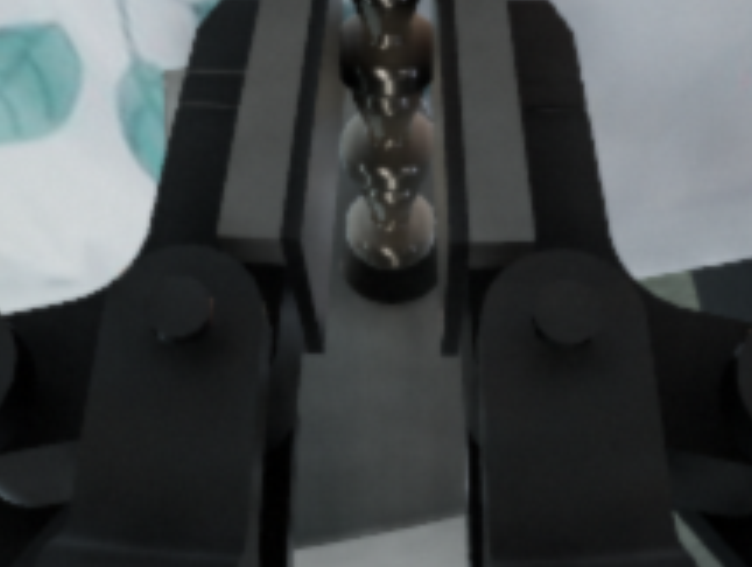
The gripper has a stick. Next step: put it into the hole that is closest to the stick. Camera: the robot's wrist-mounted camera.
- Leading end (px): [391, 239]
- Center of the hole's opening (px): [392, 261]
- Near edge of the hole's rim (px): [394, 304]
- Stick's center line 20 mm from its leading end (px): [388, 140]
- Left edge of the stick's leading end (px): [348, 240]
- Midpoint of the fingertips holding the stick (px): [386, 53]
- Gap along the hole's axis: 3.1 mm
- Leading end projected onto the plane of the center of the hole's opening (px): [391, 253]
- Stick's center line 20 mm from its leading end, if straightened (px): [388, 138]

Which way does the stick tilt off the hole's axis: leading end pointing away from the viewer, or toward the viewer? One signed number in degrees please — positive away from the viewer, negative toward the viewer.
0.8

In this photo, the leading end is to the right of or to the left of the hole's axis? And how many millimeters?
0.1 mm left

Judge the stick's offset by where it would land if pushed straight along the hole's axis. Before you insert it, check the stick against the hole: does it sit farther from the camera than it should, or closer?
Farther

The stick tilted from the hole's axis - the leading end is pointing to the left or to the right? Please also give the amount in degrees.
0.0 degrees
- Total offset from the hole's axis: 1.5 mm
